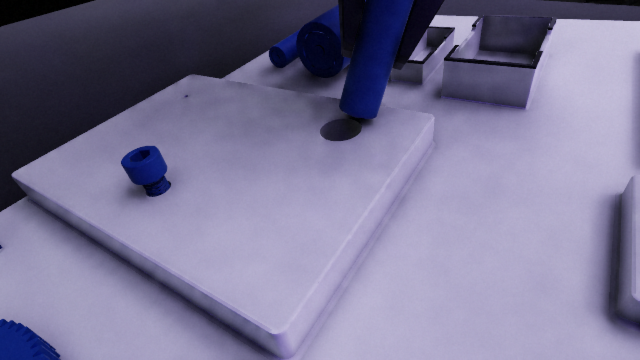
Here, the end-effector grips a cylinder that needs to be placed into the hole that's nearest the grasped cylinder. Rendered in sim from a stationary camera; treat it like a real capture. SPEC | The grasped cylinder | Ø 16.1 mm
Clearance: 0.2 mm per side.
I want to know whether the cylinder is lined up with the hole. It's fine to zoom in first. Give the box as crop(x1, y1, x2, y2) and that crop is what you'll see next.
crop(210, 0, 460, 250)
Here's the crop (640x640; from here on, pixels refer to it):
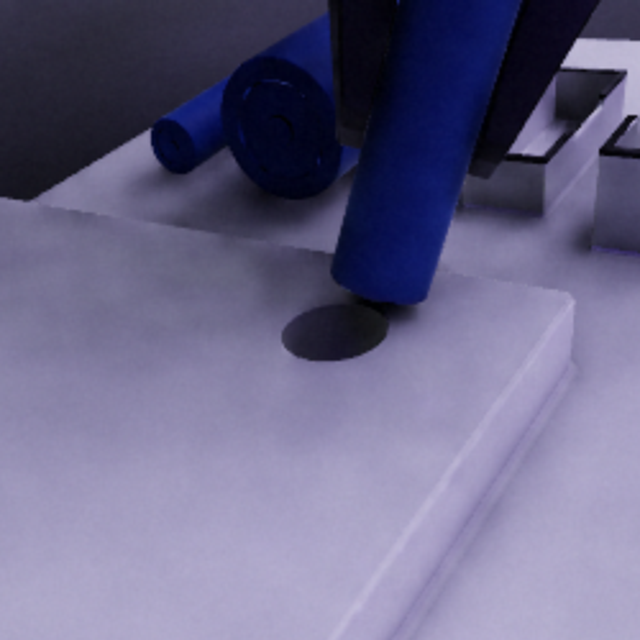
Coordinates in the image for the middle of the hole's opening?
(334, 330)
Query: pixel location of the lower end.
(378, 285)
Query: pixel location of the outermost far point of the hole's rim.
(332, 303)
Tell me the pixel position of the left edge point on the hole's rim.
(281, 336)
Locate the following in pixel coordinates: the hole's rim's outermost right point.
(387, 324)
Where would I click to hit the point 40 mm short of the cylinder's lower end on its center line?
(454, 15)
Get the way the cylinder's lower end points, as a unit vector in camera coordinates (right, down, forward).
[-0.21, 0.83, 0.51]
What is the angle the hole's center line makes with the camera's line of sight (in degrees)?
58°
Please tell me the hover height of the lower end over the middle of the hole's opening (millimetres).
4 mm
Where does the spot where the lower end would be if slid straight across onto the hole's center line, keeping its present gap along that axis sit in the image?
(331, 310)
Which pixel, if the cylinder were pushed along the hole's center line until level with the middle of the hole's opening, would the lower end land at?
(379, 305)
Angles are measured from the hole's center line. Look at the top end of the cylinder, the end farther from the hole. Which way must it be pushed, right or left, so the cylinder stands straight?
Left
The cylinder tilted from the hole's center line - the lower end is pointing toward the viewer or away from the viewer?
Toward
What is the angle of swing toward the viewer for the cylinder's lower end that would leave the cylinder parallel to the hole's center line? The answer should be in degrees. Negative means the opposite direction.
-9
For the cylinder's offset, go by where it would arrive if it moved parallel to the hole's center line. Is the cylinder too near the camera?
No
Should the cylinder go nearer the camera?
Yes
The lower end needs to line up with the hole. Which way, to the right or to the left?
Left
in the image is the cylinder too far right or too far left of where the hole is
too far right
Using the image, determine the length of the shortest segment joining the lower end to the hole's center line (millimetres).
10 mm
